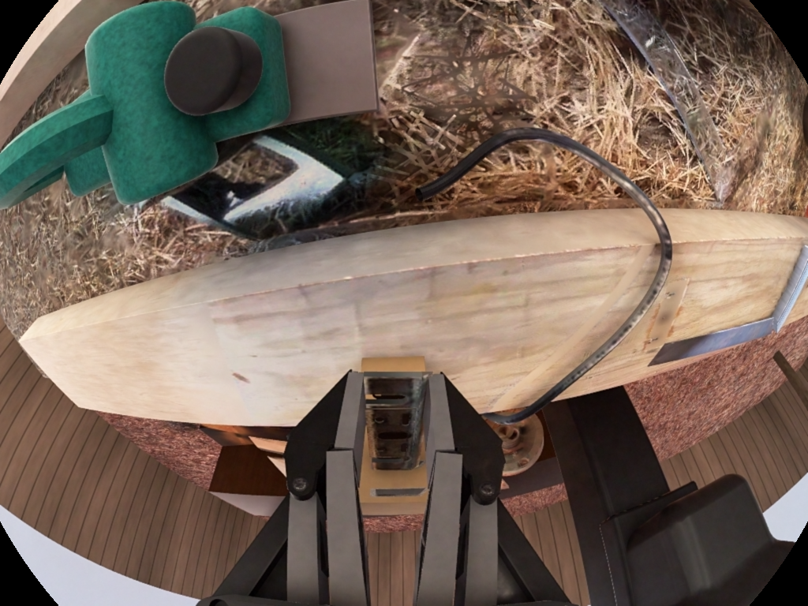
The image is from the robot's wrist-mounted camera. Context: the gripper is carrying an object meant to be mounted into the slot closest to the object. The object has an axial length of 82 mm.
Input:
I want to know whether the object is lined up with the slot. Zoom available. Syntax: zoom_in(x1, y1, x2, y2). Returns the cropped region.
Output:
zoom_in(340, 360, 510, 530)
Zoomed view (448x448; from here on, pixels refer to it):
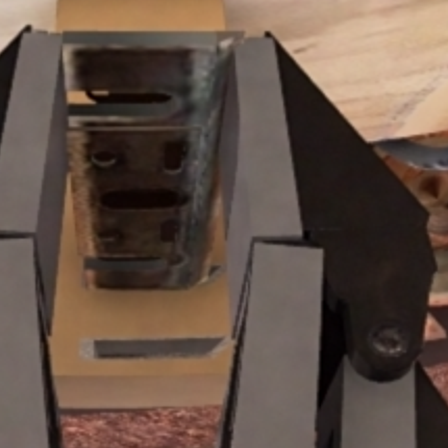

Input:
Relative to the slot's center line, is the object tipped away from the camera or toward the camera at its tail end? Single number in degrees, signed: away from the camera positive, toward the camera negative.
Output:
3

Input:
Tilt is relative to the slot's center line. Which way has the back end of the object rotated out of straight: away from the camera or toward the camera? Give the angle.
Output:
Away from the camera, 3°

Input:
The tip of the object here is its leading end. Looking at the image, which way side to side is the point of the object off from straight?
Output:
Left

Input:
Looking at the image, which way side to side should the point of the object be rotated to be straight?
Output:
Right

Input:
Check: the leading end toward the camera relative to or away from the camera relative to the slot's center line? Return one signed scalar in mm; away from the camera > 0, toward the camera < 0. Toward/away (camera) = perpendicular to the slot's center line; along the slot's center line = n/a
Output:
-2.6

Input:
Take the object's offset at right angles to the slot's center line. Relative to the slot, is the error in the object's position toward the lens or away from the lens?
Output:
Toward the lens
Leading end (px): x=147, y=285
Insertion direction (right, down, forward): [0.02, 0.79, 0.61]
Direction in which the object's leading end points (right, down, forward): [-0.03, 0.83, 0.56]
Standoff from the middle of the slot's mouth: 1.3 mm
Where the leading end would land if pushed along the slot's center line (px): x=147, y=288
